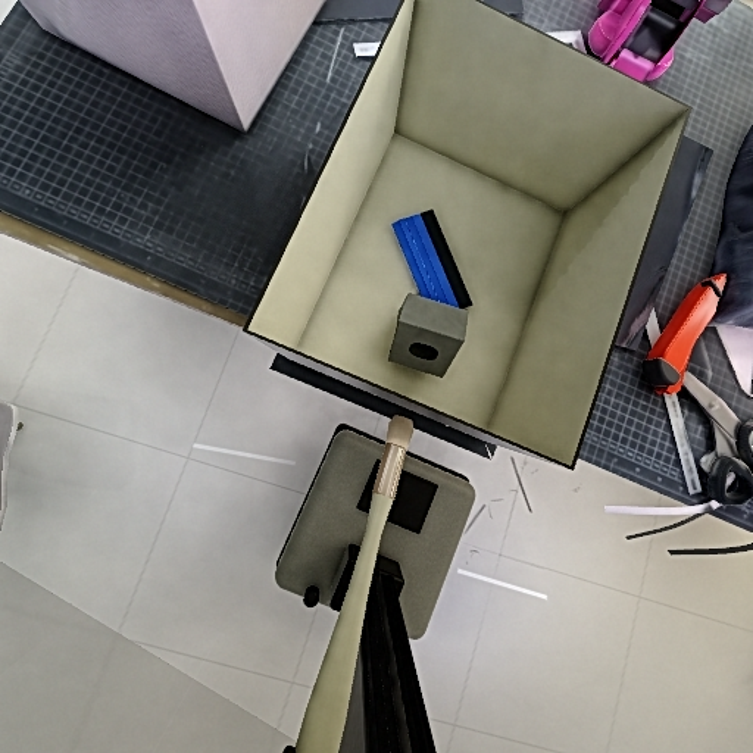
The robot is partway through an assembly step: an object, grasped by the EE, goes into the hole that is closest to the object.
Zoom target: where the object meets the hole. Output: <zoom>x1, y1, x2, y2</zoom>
<zoom>290, 270, 510, 490</zoom>
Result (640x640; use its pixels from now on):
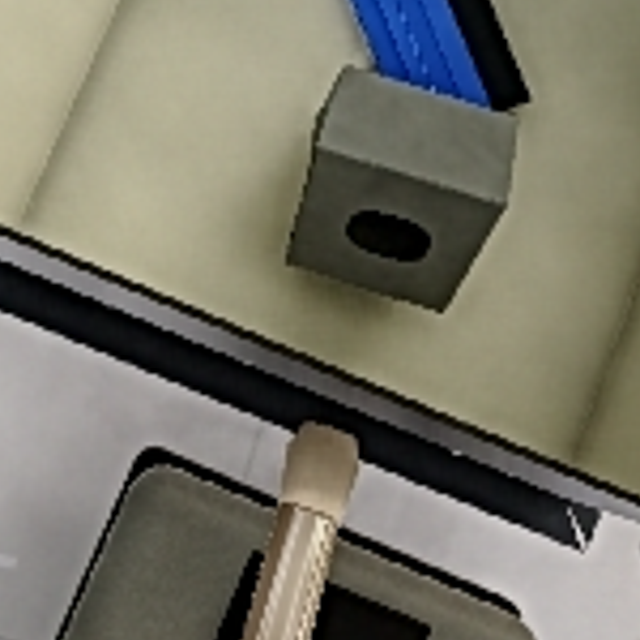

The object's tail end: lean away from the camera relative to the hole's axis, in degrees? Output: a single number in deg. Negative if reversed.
-2

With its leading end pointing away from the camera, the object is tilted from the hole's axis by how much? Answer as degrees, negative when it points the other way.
+2

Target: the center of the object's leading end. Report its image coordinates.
[329, 433]

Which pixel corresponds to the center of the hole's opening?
[388, 236]

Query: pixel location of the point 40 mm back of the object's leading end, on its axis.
[282, 613]

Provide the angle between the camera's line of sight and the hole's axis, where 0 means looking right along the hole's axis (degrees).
46 degrees

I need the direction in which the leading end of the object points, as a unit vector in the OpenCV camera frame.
[0.28, -0.74, 0.61]

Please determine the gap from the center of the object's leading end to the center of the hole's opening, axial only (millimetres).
59.0 mm

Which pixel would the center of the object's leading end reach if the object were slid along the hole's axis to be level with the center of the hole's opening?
[379, 239]
